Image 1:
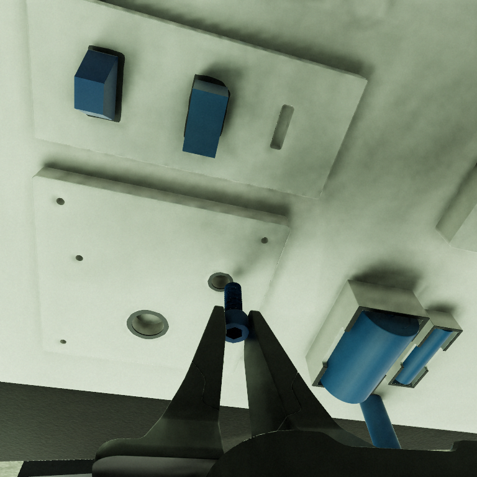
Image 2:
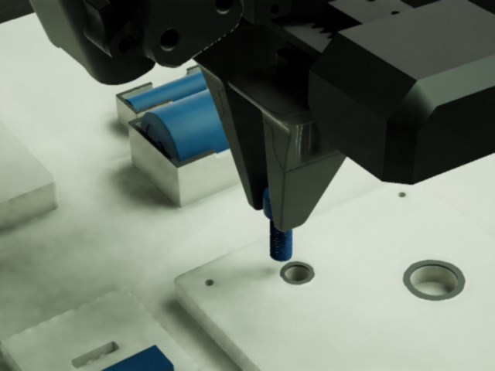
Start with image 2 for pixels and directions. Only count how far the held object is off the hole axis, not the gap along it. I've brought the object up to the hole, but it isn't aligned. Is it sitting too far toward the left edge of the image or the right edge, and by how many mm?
The left edge, 5.9 mm
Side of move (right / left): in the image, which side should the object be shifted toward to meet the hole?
Right
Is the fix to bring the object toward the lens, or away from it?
Toward the lens, 2.3 mm.
